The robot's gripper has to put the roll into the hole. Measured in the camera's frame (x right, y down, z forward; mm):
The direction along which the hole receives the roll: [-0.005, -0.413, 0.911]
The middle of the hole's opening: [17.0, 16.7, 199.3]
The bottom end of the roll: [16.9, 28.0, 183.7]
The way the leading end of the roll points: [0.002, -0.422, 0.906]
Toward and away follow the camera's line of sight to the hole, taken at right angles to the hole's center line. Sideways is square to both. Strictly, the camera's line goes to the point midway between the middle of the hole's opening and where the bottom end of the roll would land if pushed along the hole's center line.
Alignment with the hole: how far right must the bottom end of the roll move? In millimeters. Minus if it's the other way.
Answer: 0.8
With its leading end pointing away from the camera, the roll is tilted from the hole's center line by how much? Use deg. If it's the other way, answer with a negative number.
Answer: -1
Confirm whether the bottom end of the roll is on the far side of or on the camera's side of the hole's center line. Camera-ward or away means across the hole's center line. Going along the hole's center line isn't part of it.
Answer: Far side
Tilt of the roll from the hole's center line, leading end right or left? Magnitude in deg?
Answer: 0°
